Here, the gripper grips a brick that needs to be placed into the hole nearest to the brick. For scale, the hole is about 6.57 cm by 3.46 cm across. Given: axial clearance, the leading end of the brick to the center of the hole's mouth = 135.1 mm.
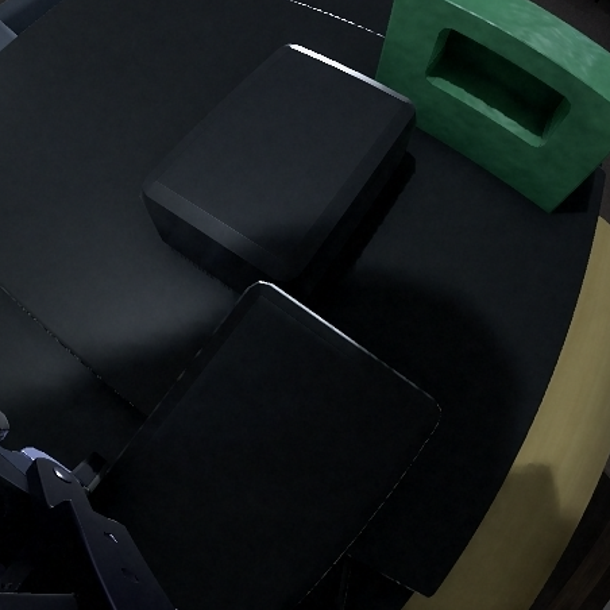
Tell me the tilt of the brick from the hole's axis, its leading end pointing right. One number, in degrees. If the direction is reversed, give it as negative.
1
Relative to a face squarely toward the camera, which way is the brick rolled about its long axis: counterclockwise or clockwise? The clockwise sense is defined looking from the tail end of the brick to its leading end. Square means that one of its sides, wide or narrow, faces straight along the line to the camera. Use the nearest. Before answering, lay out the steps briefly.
Across its leading end, its midline runs from [263, 287] to [430, 405]
Square to the camera, that would run from [264, 289] to [431, 405]
So it's rolled about 3° clockwise
Final answer: clockwise
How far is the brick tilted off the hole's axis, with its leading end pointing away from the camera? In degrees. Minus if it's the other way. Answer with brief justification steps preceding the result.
If it were straight, the brick would be seen about 74° from end-on
It's seen about 79° from end-on
Its tail end leans 79 - 74 = 5° away from the camera, so its leading end points towards the camera
Final answer: -5
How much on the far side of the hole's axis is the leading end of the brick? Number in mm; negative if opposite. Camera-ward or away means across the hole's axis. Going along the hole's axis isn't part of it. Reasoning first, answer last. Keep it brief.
Leading end at [348, 347], hole at [495, 88]
Gap along the axis ≈ 135.1 mm
Pushed straight in, it lands at [492, 94]
Its miss has a component of 7.0 px away from the camera
Scale that way ≈ 1.7 px/mm
Offset = 7.0 / 1.7 = 4.1 mm
Final answer: 4.1
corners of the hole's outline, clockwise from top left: [442, 23], [575, 104], [539, 151], [422, 79]
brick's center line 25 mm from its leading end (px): [298, 416]
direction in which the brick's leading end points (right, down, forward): [0.60, -0.78, 0.16]
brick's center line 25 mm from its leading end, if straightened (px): [300, 417]
